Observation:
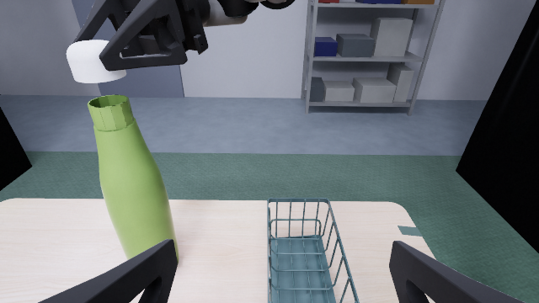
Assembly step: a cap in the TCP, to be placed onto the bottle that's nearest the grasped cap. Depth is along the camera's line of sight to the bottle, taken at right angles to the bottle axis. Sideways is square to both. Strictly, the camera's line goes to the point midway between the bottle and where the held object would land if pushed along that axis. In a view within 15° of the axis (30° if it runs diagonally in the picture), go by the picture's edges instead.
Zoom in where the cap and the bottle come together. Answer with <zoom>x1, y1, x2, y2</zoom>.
<zoom>50, 20, 170, 140</zoom>
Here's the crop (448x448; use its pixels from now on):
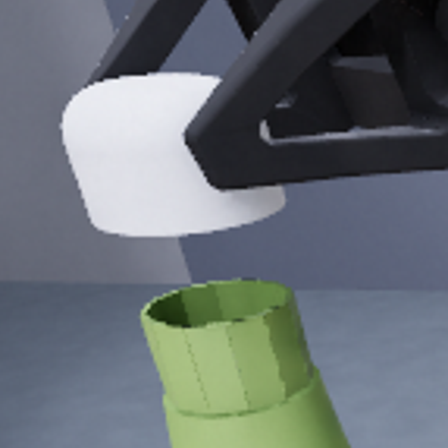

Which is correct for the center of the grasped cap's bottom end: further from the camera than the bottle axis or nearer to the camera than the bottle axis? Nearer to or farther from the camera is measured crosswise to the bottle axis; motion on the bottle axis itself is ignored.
nearer
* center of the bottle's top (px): [218, 302]
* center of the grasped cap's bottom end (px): [192, 210]
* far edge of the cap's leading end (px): [186, 190]
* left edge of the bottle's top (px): [139, 314]
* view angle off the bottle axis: 72.1°
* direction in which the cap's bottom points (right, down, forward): [-0.01, 0.86, 0.51]
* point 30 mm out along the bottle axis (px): [185, 190]
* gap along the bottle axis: 27.1 mm
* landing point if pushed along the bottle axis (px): [222, 312]
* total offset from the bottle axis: 8.8 mm
